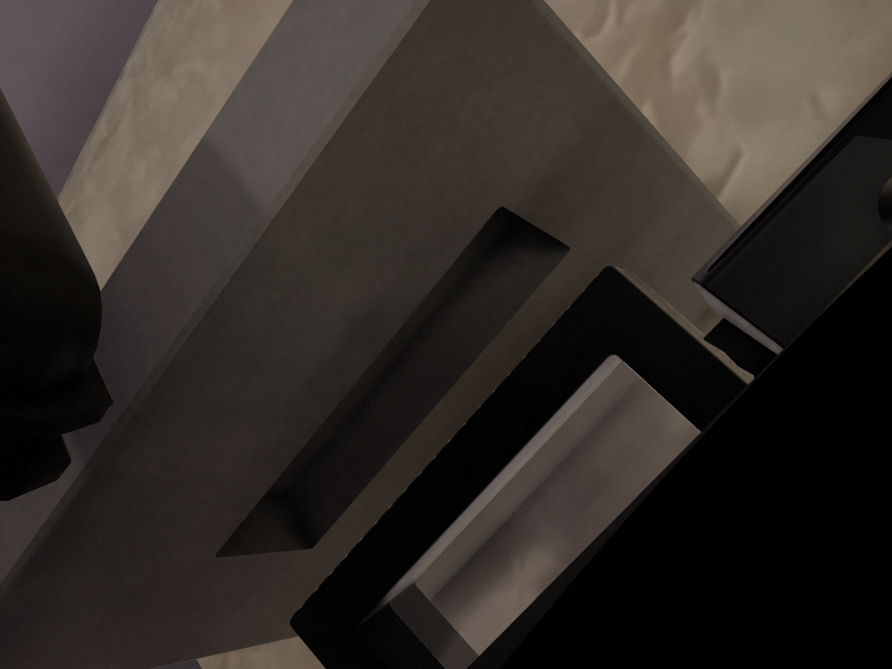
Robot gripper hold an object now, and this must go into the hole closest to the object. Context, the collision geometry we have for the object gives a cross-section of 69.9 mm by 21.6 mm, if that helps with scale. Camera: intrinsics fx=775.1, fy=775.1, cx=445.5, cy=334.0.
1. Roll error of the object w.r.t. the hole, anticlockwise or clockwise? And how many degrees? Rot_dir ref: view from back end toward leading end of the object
Clockwise, 1°

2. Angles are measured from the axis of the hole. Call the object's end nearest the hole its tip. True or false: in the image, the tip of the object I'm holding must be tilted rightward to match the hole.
True

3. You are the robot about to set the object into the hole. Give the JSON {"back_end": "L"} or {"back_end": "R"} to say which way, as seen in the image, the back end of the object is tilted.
{"back_end": "R"}

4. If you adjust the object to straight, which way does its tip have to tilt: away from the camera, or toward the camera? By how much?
Away from the camera, 15 degrees

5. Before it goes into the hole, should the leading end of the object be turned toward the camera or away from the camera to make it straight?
away

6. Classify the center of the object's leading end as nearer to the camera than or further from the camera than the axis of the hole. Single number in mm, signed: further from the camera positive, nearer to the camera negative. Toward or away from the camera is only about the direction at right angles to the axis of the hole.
-0.4

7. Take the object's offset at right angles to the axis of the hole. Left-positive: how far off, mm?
-4.4 mm

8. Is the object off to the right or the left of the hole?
It's off to the right.
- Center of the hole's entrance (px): (391, 403)
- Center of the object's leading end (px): (459, 445)
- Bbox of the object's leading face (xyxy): [284, 261, 632, 622]
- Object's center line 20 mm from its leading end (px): (558, 546)
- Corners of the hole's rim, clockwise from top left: (500, 204), (571, 248), (312, 548), (212, 557)
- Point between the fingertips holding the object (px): (664, 627)
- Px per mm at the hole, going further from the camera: 3.1
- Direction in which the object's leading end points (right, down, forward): [-0.69, -0.68, 0.25]
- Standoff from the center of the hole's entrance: 12.9 mm
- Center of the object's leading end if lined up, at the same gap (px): (437, 464)
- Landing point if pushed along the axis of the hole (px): (413, 385)
